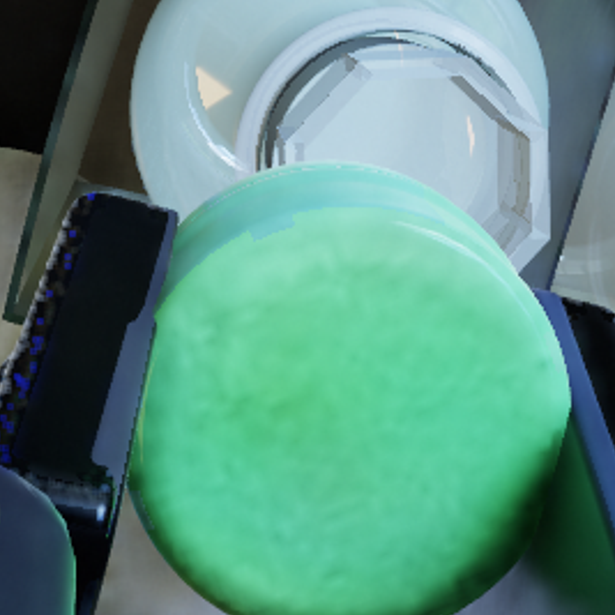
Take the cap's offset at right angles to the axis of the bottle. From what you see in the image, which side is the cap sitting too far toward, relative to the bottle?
The left
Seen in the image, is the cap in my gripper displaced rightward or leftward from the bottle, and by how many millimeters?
Leftward, 7.9 mm
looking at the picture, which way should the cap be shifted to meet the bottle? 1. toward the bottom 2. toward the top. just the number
2
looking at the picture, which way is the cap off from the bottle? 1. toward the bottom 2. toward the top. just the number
1
